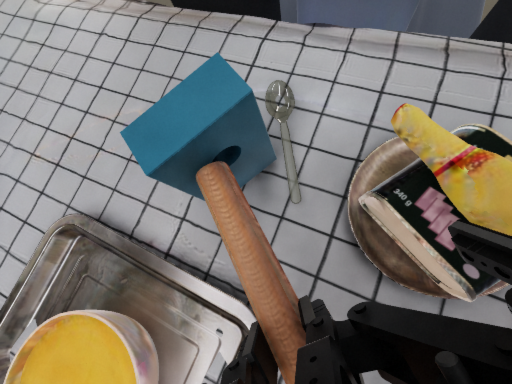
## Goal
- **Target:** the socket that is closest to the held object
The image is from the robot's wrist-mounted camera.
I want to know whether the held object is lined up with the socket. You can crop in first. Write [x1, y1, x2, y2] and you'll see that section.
[110, 110, 320, 320]
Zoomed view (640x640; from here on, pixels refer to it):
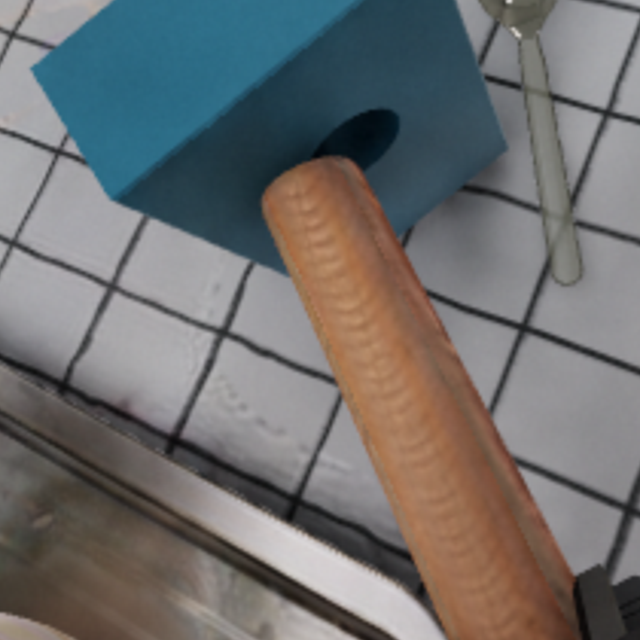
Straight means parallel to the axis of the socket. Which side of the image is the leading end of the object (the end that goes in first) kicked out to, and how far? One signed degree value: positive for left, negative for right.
-10°
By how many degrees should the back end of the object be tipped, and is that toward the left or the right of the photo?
10°, toward the right.
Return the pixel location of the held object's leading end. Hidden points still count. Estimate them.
x=309, y=185
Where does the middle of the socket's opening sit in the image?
x=355, y=148
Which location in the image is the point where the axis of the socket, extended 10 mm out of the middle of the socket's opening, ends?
x=377, y=178
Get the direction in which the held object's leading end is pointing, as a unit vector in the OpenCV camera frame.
[-0.44, -0.84, 0.32]
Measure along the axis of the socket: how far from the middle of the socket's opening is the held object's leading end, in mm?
1.7 mm
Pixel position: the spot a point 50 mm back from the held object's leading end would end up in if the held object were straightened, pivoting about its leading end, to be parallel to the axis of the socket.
x=429, y=350
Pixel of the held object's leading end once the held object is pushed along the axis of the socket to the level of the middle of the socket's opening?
x=305, y=180
